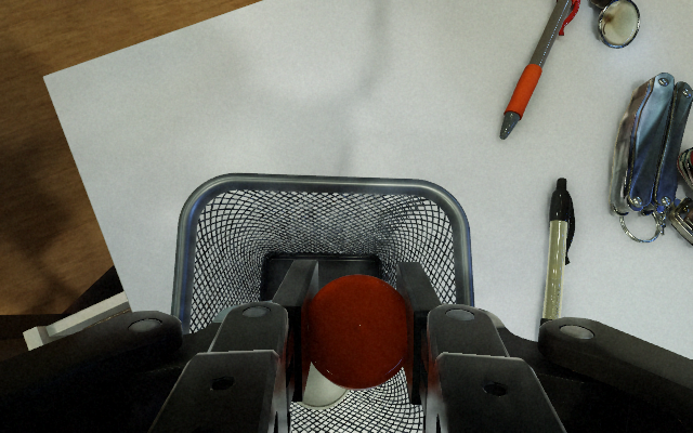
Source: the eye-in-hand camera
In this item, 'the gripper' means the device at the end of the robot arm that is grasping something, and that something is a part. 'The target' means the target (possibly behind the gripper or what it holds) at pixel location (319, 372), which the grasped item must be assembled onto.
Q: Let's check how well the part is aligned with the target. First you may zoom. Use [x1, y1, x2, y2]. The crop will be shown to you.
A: [240, 163, 510, 433]
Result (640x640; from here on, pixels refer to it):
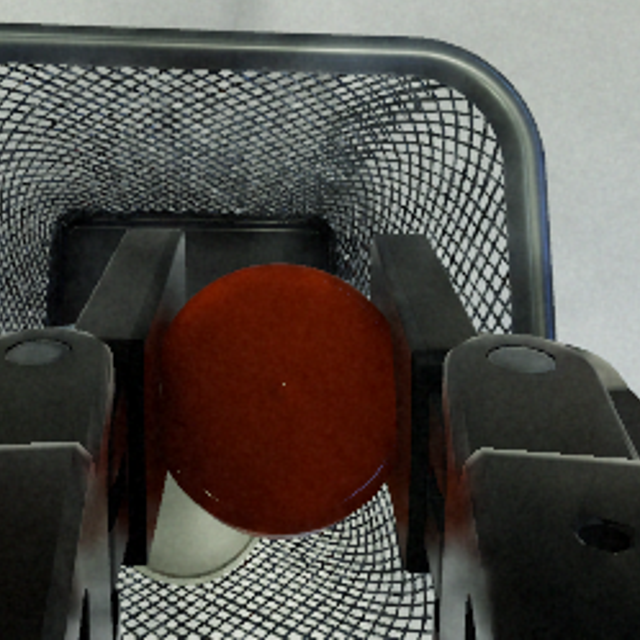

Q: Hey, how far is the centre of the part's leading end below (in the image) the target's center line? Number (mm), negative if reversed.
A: -11.9

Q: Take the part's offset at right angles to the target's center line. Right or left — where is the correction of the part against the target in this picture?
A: Left

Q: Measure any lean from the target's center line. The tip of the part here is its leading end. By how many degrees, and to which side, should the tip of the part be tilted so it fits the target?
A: 5° to the left

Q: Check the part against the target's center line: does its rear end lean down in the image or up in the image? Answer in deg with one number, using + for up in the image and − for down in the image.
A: 12

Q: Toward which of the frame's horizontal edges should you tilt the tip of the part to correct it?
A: Toward the top edge
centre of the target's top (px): [187, 495]
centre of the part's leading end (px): [278, 419]
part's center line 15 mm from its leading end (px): [279, 402]
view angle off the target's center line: 9 deg
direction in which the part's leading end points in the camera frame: [0.02, 0.39, 0.92]
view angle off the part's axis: 7 deg

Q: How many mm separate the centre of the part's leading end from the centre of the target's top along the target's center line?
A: Can't tell exactly when looking along the axis: roughly 14 to 30 mm. A look from the side would help.
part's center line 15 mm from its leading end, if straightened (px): [293, 432]
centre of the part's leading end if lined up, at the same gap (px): [190, 524]
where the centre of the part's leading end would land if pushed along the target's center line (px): [262, 406]
